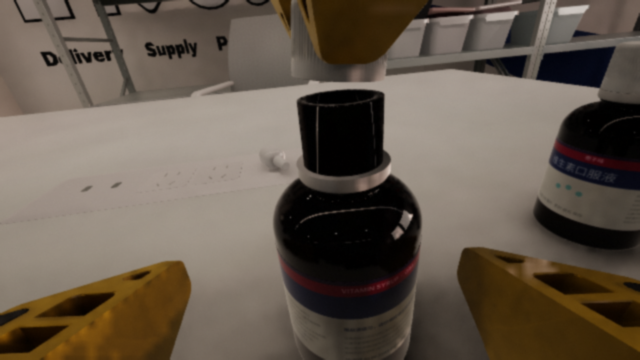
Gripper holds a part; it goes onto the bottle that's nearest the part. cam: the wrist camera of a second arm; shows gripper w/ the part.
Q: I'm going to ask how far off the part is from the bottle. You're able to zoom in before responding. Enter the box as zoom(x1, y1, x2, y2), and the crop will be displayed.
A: zoom(260, 0, 440, 180)
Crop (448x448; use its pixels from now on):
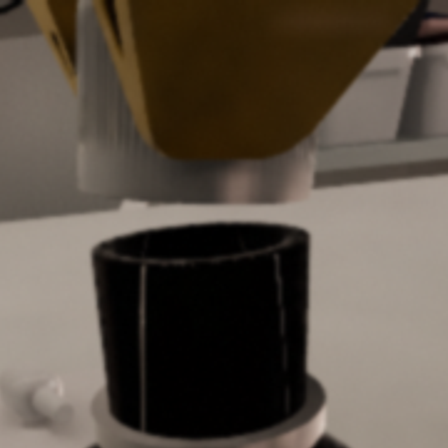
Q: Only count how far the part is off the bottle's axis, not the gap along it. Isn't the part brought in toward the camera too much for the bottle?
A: No
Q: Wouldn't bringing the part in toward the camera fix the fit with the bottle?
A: Yes
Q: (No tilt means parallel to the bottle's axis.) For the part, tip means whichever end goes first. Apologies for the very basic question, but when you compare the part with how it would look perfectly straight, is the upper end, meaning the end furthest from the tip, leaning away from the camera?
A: Yes
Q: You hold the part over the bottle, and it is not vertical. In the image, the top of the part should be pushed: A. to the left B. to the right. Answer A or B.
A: A
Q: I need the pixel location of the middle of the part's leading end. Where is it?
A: (193,192)
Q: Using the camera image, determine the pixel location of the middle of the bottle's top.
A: (198,241)
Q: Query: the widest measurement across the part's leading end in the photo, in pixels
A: 232 px
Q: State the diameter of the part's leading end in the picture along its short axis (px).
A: 21 px
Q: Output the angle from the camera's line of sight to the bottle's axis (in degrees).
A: 80°
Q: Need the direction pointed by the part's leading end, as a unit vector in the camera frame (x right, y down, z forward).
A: [-0.02, 0.90, 0.43]
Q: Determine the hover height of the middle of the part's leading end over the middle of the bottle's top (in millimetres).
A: 4 mm
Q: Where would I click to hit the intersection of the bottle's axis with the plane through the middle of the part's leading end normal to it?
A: (197,205)
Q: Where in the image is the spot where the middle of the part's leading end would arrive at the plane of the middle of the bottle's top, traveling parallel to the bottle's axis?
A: (195,224)
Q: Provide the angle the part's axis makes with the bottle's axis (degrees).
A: 6°
